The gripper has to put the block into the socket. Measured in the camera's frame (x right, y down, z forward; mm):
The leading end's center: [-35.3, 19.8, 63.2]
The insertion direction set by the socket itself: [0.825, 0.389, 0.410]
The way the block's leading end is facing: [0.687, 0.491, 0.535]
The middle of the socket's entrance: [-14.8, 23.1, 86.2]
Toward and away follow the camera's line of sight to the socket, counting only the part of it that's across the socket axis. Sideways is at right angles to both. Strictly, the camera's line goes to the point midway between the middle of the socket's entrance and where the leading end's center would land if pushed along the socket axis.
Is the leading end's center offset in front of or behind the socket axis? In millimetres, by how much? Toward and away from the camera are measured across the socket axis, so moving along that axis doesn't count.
in front, 10 mm

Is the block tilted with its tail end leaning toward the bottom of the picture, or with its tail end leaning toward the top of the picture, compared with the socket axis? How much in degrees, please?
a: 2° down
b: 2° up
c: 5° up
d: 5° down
c

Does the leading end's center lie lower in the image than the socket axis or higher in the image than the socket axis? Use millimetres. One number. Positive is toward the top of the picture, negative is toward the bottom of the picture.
-10

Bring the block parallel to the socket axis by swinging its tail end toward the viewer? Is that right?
no
